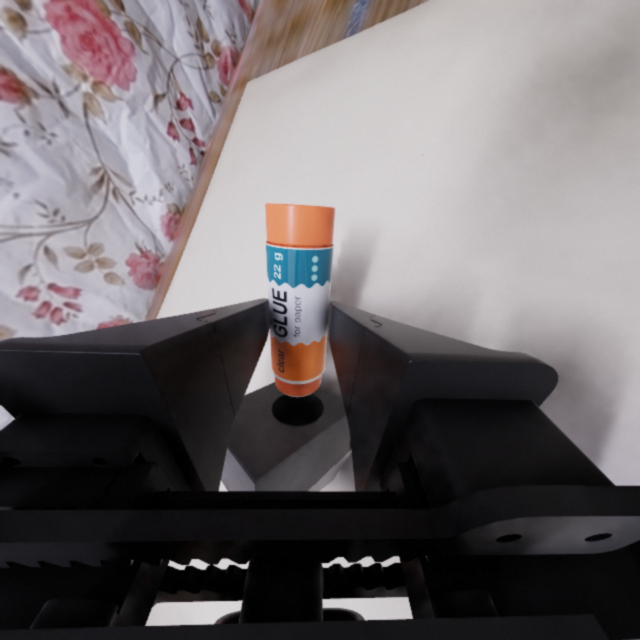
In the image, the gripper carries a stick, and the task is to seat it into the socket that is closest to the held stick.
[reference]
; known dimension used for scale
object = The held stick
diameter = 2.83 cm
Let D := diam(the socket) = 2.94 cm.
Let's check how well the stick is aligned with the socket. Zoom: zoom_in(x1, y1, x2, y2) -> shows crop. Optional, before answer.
zoom_in(130, 220, 440, 530)
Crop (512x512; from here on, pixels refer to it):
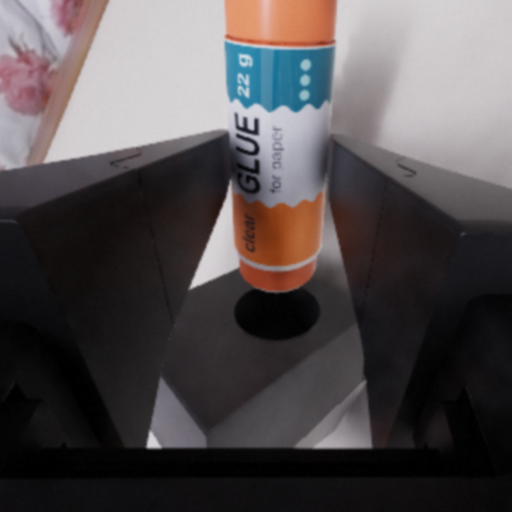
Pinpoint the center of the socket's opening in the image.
(277, 308)
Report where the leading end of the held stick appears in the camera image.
(277, 269)
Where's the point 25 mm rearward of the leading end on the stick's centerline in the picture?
(278, 206)
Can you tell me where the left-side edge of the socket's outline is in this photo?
(234, 309)
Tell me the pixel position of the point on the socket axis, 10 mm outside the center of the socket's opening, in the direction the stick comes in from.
(278, 283)
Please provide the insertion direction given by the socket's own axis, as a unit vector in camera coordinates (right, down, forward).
[-0.05, 0.96, 0.29]
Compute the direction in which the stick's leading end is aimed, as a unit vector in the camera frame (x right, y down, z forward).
[-0.05, 0.90, 0.43]
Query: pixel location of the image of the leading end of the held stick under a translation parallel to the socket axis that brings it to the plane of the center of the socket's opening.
(277, 305)
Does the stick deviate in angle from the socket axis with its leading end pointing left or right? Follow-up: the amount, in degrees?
0.2 deg right
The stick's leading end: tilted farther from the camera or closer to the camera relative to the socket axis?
farther
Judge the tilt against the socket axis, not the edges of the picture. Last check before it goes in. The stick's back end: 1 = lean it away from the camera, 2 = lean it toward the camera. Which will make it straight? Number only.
1
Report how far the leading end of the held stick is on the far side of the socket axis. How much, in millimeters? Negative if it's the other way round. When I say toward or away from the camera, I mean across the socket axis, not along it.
2
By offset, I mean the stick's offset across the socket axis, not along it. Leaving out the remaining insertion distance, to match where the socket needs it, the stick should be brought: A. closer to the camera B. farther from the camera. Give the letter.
A
